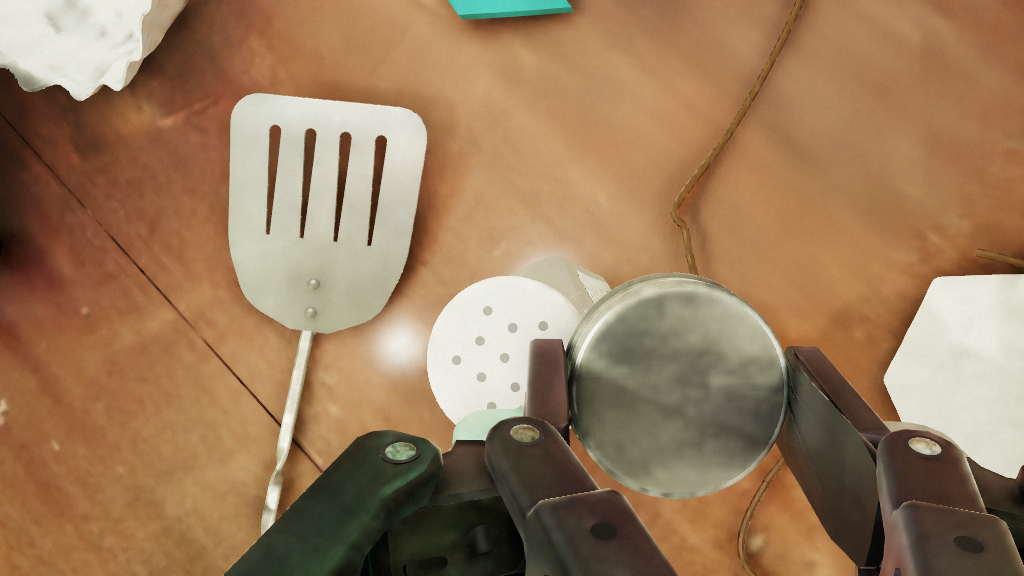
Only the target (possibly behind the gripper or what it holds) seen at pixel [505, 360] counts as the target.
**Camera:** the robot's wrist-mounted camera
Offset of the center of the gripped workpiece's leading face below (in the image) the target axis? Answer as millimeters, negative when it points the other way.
3.7
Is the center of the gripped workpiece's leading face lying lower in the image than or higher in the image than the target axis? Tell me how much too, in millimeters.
3.7 mm lower
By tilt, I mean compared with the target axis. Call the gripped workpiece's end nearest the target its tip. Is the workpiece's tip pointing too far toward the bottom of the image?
No
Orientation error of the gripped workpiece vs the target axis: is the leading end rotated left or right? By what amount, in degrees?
12° left
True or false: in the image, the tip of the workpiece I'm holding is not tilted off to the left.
False
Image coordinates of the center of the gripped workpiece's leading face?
[668, 380]
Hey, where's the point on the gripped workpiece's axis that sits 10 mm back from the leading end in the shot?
[678, 390]
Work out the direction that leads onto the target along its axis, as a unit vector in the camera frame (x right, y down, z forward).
[0.23, 0.06, 0.97]
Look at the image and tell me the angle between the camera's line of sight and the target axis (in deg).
14
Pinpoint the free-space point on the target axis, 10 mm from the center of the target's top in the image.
[494, 361]
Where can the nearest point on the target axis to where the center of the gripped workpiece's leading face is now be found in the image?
[494, 361]
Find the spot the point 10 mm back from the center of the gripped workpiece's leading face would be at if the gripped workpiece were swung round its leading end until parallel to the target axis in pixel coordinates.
[666, 383]
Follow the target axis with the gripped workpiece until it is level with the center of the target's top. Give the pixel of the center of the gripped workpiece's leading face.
[670, 378]
